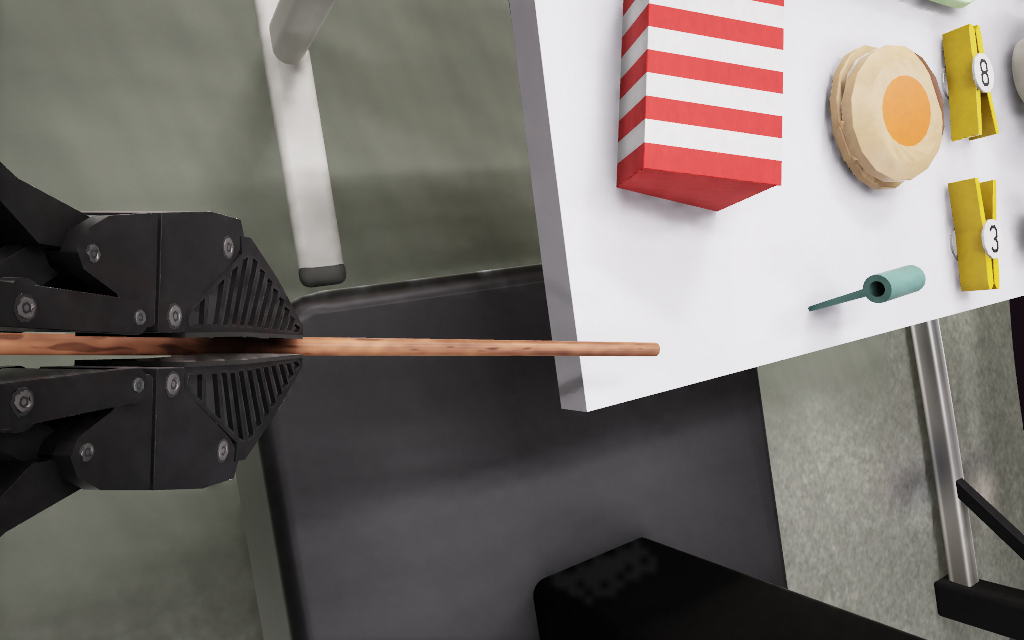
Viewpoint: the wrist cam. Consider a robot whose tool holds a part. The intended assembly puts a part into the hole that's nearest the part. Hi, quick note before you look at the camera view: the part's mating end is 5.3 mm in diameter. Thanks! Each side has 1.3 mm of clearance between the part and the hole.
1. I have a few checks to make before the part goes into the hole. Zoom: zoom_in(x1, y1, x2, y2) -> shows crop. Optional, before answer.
zoom_in(580, 60, 970, 450)
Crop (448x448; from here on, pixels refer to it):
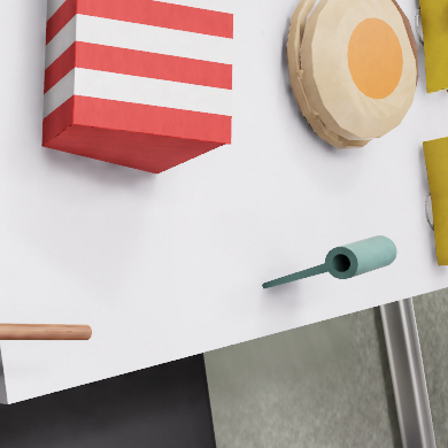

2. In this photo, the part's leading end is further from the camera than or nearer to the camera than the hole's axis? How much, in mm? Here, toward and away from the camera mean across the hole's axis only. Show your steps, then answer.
Leading end at [89, 332], hole at [341, 263]
Gap along the axis ≈ 155.0 mm
Pushed straight in, it lands at [351, 254]
Its miss has a component of 12.5 px nearer to the camera
Scale that way ≈ 2.28 px/mm
Offset = 12.5 / 2.28 = 5.5 mm
So: 5.5 mm nearer

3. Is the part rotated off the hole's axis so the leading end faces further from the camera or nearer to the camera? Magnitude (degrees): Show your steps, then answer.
If it were straight, the part would be seen about 48° from end-on
It's seen about 61° from end-on
Its tail end leans 61 - 48 = 13° further from the camera, so its leading end points nearer to the camera
So: 13° nearer
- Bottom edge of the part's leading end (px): [89, 340]
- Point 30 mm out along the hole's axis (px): [300, 275]
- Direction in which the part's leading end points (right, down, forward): [0.96, 0.02, 0.27]
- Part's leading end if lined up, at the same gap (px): [80, 342]
